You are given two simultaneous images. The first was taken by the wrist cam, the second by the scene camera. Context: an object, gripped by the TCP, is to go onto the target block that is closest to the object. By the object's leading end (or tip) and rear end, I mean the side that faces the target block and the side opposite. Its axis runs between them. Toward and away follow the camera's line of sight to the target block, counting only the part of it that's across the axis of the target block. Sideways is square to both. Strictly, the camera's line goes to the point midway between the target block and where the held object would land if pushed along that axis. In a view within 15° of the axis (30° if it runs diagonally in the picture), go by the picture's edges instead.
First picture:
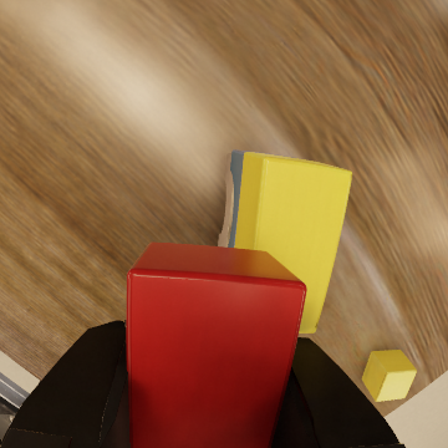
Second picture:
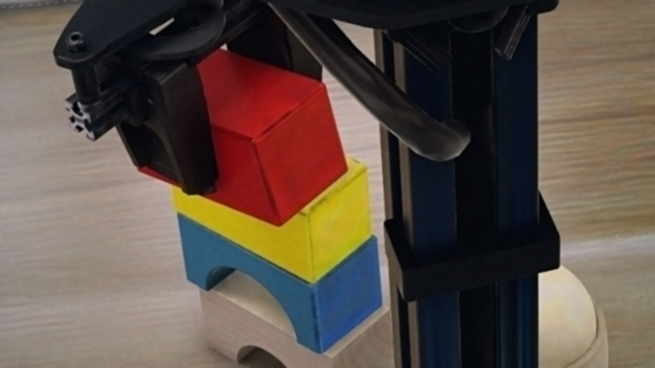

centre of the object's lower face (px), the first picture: (199, 356)
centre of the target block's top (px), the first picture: (296, 256)
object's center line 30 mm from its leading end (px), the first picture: (203, 424)
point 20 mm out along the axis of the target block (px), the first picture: (319, 281)
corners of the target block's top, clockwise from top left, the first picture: (264, 155), (355, 171), (316, 336), (239, 334)
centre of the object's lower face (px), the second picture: (242, 171)
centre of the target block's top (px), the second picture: (266, 152)
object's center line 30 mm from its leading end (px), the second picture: (217, 87)
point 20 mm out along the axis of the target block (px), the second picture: (260, 101)
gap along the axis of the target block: 23.9 mm
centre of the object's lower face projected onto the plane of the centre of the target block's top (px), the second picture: (250, 233)
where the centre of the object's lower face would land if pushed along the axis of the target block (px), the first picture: (194, 313)
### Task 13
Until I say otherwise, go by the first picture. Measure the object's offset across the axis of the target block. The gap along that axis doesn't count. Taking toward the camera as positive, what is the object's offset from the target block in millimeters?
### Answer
-4.4 mm
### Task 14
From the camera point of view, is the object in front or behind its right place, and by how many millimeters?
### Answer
Behind, 4.4 mm
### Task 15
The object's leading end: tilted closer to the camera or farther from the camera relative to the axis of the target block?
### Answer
farther
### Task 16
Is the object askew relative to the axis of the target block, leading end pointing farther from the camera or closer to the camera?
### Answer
farther
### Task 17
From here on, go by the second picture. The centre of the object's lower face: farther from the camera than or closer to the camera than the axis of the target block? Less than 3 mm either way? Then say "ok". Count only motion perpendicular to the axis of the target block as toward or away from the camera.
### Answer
closer
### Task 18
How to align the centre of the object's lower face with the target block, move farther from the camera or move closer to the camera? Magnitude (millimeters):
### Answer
farther, 38.0 mm
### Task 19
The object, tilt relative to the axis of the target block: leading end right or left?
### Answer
right
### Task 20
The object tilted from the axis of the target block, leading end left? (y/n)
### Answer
no
